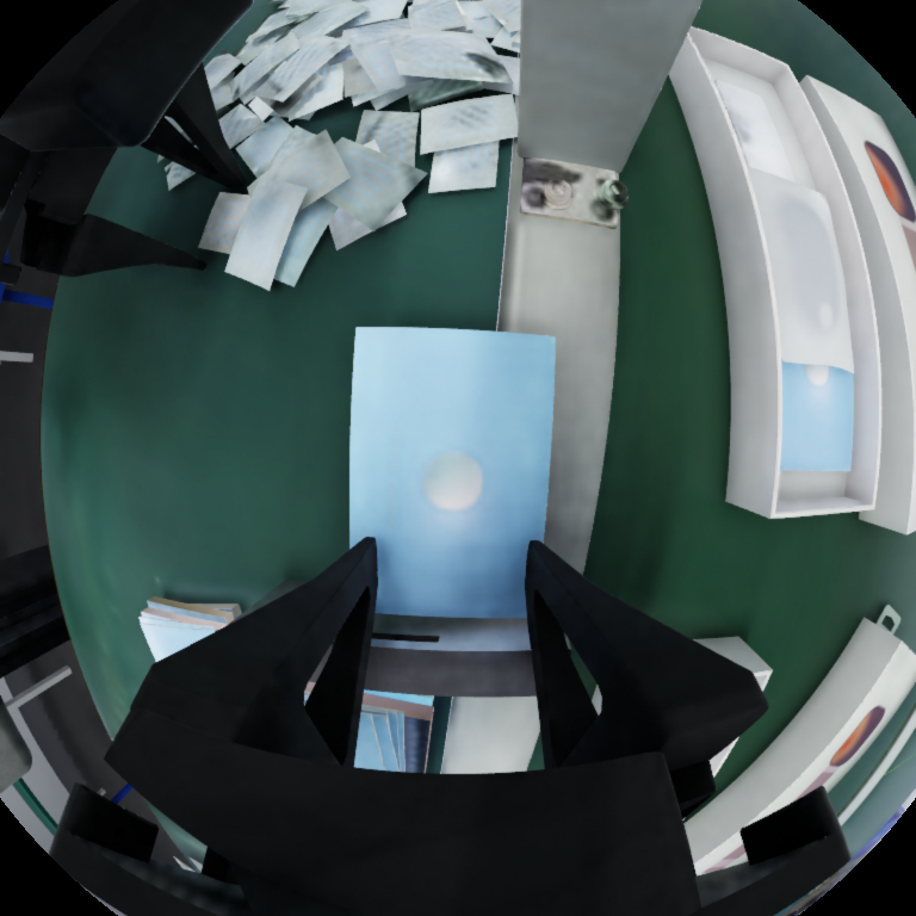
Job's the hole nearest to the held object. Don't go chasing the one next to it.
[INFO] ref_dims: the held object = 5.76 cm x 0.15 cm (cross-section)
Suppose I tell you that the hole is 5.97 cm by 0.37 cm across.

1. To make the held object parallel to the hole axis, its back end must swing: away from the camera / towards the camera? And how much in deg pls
1° away
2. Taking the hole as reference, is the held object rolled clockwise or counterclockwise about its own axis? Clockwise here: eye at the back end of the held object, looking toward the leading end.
counterclockwise
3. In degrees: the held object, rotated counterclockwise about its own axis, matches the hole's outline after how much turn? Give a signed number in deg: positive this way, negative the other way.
-7
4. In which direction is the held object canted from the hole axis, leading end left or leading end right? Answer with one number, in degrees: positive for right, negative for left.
-5
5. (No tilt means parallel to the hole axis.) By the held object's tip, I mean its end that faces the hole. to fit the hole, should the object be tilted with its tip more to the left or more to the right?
right
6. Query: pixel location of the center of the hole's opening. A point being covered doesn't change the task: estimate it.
(345, 633)
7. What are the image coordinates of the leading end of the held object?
(443, 616)
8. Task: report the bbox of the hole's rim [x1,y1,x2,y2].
[263, 620, 439, 642]
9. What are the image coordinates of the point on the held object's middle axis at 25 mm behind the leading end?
(446, 541)
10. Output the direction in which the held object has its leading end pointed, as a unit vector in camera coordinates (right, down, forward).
[-0.05, 0.99, 0.10]
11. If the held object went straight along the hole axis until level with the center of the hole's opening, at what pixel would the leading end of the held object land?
(444, 627)
